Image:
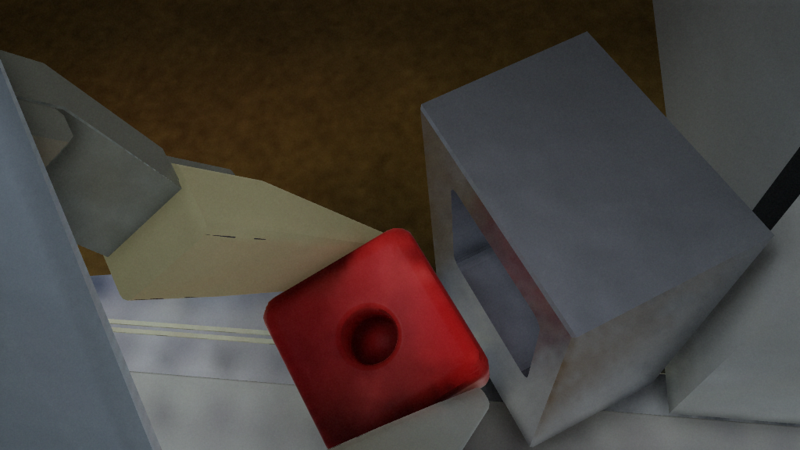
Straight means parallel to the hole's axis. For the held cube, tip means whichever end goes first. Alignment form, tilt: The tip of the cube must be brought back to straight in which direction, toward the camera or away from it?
The tip must be brought back 7° away from the camera.
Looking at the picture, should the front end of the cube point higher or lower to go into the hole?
lower
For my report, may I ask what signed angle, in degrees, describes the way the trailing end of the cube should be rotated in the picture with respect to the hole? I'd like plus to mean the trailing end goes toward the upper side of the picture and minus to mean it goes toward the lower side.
+5°
